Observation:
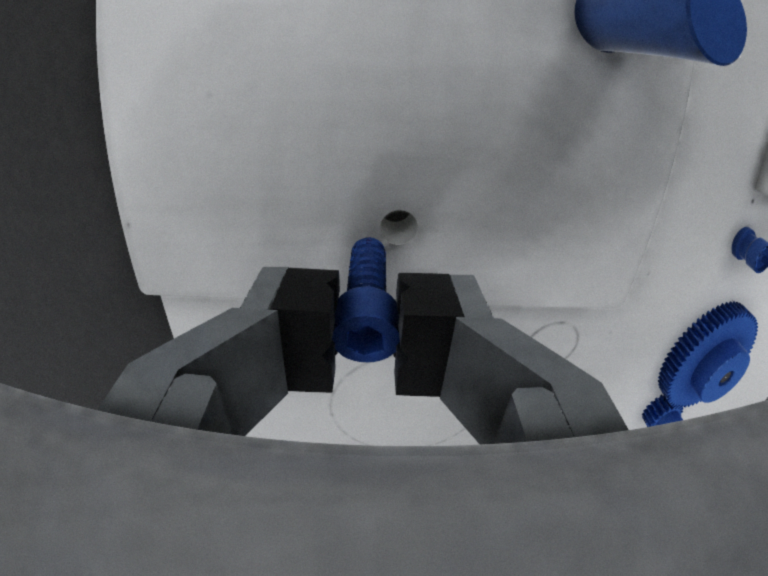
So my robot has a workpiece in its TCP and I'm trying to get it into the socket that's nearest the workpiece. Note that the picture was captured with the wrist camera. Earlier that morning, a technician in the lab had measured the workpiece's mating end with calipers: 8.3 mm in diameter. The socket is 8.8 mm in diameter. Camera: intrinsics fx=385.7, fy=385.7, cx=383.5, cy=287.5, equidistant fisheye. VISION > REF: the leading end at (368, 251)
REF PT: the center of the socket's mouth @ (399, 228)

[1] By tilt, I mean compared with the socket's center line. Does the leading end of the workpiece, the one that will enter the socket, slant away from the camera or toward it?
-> toward

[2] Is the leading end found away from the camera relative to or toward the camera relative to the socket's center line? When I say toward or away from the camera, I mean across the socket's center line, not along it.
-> Away

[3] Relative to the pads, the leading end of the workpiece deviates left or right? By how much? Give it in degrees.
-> Left, 0.6°
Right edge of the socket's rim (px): (417, 226)
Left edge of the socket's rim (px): (380, 229)
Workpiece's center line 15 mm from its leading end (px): (367, 292)
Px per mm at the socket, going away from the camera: 3.8
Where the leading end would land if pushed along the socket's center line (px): (368, 245)
